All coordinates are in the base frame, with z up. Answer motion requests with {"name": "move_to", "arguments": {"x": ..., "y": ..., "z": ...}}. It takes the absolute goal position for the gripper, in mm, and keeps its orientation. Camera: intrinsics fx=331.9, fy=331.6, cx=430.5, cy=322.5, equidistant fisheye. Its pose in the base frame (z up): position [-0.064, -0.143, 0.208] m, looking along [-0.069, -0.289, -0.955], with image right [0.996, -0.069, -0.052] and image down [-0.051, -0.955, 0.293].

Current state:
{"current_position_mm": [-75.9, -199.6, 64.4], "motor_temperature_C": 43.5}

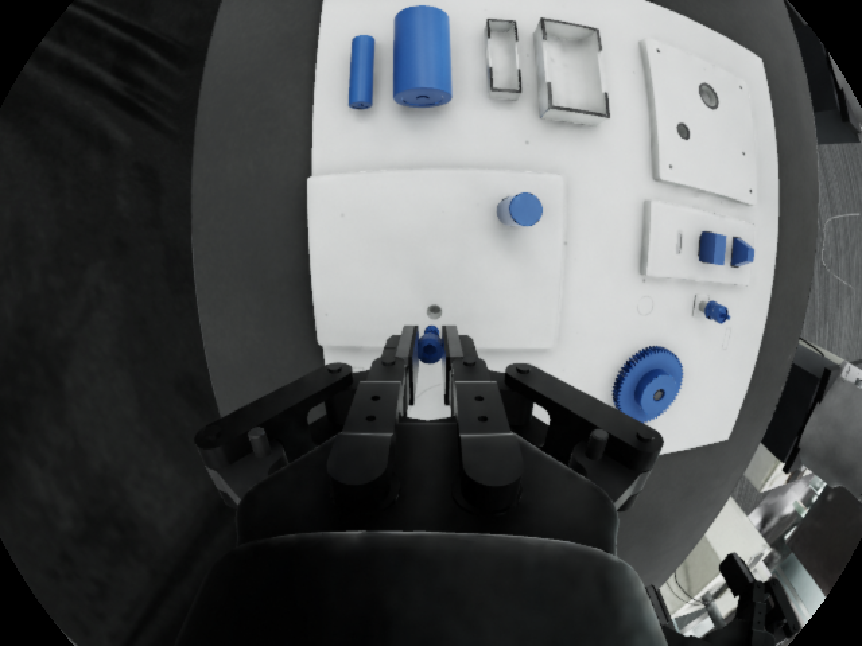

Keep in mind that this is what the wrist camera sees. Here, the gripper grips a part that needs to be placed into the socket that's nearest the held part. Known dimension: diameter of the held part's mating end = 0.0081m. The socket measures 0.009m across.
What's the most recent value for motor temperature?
43.5 C

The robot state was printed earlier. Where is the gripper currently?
[-75.9, -199.6, 64.4]

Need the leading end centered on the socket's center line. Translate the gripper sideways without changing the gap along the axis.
{"name": "move_to", "arguments": {"x": -75.2, "y": -193.9, "z": 64.4}}

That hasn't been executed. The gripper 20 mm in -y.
{"name": "move_to", "arguments": {"x": -75.9, "y": -219.6, "z": 64.4}}
